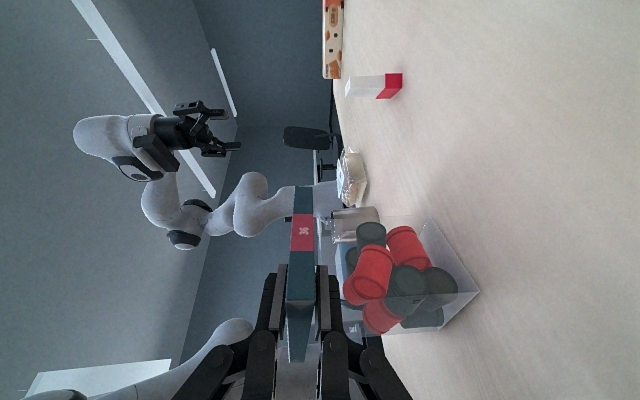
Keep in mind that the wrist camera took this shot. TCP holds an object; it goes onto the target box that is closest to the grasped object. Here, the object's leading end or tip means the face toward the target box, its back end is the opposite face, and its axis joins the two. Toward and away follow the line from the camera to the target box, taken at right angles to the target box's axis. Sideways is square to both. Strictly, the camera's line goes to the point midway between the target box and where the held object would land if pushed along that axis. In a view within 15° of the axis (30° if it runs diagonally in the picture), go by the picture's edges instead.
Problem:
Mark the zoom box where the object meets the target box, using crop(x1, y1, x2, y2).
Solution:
crop(100, 120, 380, 400)
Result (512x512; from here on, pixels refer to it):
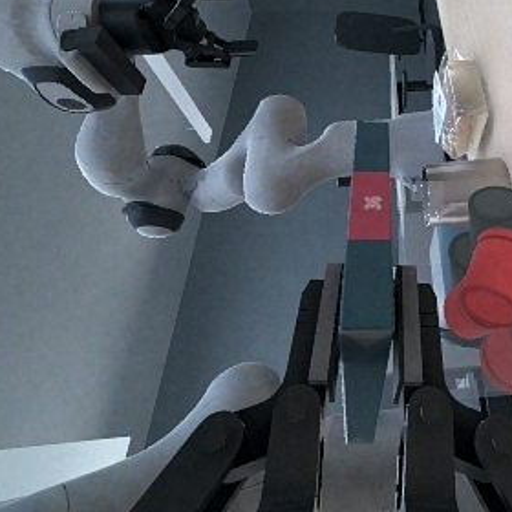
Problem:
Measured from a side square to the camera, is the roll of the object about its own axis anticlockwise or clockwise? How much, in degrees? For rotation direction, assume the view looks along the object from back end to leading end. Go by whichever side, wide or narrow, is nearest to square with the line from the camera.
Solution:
Anticlockwise, 27 deg
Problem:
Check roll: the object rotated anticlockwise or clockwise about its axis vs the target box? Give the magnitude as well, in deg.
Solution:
Clockwise, 2 deg
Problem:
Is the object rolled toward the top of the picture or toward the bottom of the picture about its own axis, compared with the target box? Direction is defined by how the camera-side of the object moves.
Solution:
Down
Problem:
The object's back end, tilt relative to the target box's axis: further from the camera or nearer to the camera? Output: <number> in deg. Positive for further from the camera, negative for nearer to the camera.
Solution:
-4
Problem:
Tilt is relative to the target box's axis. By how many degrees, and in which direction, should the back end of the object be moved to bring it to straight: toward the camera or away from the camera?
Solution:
4°, away from the camera
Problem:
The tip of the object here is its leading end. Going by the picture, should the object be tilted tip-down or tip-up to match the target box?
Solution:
tip-up
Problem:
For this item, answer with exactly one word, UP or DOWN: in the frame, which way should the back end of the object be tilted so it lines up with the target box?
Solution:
DOWN
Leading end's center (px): (381, 293)
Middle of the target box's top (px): (402, 290)
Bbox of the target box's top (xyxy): [397, 180, 410, 404]
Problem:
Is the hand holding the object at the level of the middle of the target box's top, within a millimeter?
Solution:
No
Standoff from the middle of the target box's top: 11.4 mm
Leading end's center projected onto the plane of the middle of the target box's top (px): (403, 291)
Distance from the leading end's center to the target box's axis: 5.5 mm
